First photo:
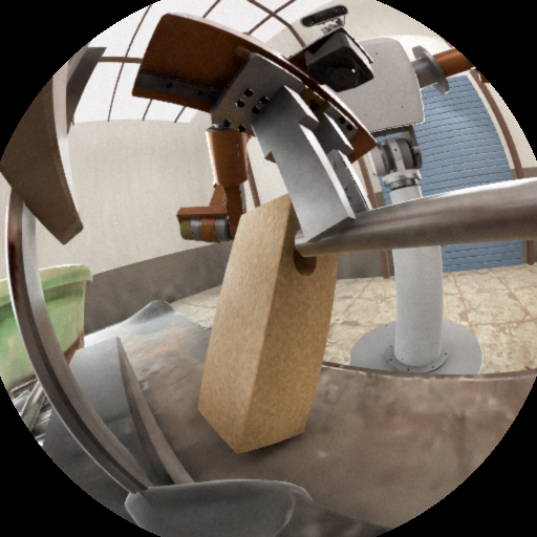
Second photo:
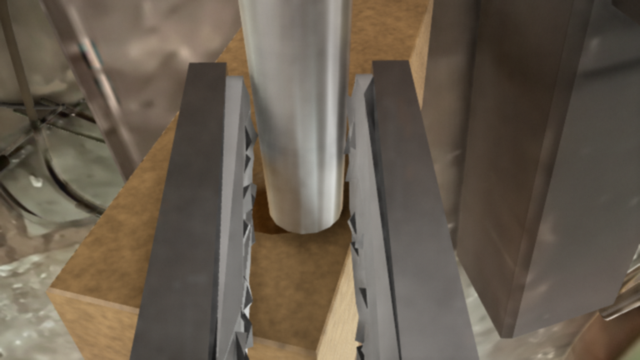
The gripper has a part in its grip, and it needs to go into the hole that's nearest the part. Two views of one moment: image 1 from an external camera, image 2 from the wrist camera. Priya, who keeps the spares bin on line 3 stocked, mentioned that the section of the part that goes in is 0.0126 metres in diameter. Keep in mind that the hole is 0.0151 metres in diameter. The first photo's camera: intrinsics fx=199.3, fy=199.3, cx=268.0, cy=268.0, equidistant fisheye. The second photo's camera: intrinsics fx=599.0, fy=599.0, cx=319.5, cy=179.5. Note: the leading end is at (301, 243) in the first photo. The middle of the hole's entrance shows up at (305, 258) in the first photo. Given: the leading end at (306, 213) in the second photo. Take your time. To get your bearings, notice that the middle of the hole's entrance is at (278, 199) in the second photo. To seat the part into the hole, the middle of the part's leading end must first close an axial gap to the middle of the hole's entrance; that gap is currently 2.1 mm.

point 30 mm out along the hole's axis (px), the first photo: (374, 249)
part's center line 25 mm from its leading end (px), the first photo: (360, 232)
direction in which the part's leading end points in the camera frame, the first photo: [-0.64, 0.06, 0.77]
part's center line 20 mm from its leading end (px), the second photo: (300, 108)
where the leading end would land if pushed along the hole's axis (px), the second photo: (306, 222)
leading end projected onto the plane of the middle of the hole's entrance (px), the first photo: (297, 244)
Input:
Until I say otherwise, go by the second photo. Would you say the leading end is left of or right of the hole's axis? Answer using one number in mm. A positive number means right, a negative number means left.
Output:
4.2
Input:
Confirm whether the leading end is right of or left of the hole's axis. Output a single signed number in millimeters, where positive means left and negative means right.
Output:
-4.2
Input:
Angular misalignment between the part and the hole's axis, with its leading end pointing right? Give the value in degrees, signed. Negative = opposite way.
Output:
-1
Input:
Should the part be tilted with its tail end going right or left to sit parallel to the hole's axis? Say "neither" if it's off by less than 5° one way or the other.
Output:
neither
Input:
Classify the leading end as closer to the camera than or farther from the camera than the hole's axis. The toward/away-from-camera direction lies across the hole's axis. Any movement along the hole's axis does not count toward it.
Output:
closer
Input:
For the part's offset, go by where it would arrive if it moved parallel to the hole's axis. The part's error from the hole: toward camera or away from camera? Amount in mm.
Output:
Toward camera, 5.7 mm.
